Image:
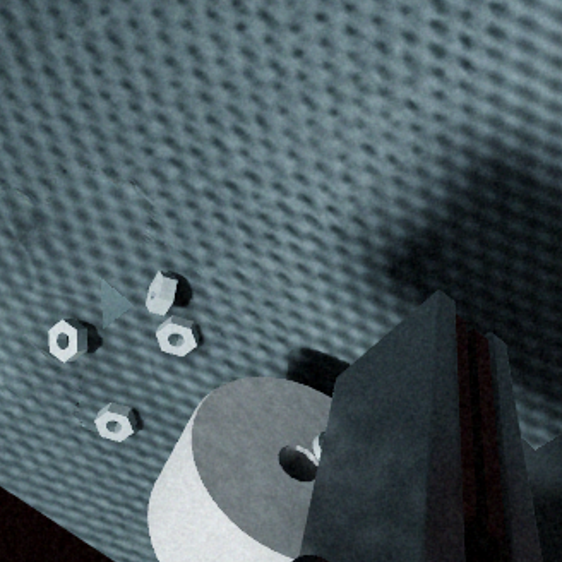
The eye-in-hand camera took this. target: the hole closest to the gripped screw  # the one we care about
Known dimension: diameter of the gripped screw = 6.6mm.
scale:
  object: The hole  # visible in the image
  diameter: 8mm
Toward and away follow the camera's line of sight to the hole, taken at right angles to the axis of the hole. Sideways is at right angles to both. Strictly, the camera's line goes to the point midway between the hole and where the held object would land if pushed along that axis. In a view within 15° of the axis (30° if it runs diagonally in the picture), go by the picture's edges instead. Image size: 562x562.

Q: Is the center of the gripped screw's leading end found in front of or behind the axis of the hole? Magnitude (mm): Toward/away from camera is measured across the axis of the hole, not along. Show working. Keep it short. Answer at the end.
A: Leading end at (322, 456), hole at (299, 463)
Gap along the axis ≈ 7.6 mm
Pushed straight in, it lands at (303, 486)
Its miss has a component of 16.3 px toward the viewer
Scale that way ≈ 4.1 px/mm
Offset = 16.3 / 4.1 = 4.0 mm
So: 4.0 mm in front
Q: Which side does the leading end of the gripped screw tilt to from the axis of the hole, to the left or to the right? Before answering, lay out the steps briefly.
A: Leading end at (322, 456)
10 mm back along its center line: (363, 425)
If it were straight, that would be at (349, 416)
The difference has a component of 16.9 px to the right
At about 6.23 px/mm, that's 16.9 / 6.23 = 2.7 mm
Its tail end leans asin(2.7 / 10) = 16° that way, so its leading end points to the left
So: Left
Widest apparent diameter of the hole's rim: 46 px
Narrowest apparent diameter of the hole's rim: 31 px
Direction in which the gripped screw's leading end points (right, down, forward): [-0.67, 0.63, 0.39]
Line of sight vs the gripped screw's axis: 55°
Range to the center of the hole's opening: 18.2 cm
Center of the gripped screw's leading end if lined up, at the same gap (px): (317, 434)
